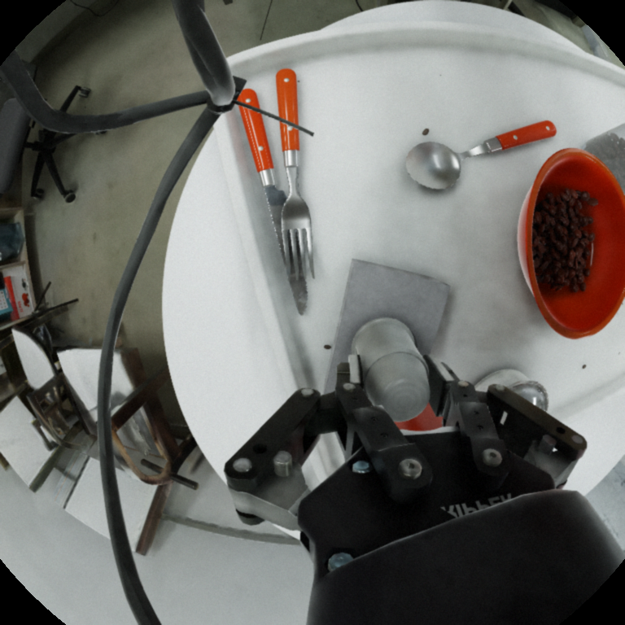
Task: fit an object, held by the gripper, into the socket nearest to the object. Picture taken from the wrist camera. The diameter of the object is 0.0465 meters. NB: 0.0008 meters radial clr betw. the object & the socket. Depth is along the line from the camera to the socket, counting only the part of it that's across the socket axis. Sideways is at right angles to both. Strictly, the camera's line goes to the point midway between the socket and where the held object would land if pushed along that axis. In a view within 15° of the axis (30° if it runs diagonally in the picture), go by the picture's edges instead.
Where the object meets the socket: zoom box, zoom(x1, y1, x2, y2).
zoom(280, 270, 430, 420)
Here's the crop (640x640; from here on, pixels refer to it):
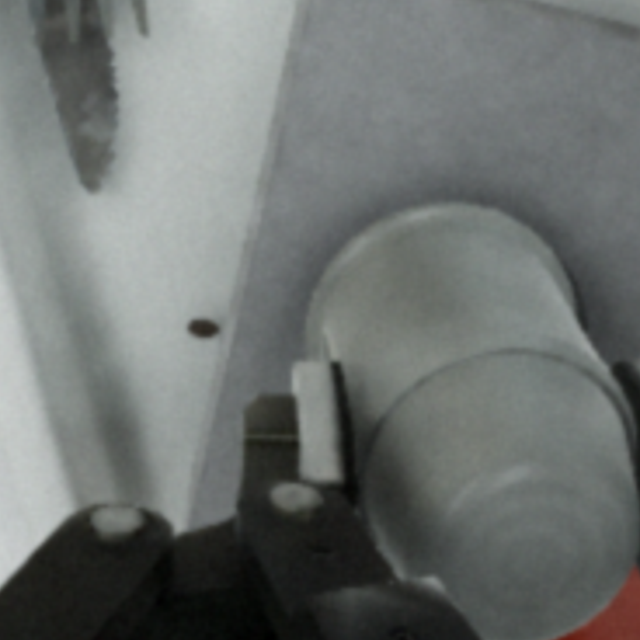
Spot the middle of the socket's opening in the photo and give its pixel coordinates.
(452, 345)
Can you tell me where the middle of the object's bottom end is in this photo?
(441, 332)
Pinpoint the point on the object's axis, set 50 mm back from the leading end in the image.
(497, 476)
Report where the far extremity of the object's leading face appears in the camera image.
(478, 445)
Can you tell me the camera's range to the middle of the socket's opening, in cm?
20.5 cm
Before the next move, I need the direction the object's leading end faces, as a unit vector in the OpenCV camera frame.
[0.09, -0.25, 0.96]
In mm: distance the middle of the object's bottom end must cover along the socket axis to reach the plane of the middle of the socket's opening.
3.2 mm
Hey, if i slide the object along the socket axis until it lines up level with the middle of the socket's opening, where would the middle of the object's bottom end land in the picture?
(438, 325)
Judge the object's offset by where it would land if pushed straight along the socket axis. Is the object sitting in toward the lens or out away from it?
in
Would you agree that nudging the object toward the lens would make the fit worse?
Yes
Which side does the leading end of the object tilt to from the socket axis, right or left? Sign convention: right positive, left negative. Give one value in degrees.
-2
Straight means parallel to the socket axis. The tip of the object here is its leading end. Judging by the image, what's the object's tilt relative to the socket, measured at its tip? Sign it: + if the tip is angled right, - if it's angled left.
-2°
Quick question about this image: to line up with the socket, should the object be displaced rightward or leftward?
It should be displaced rightward.
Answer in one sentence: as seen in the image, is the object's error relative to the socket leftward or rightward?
Its error is leftward.
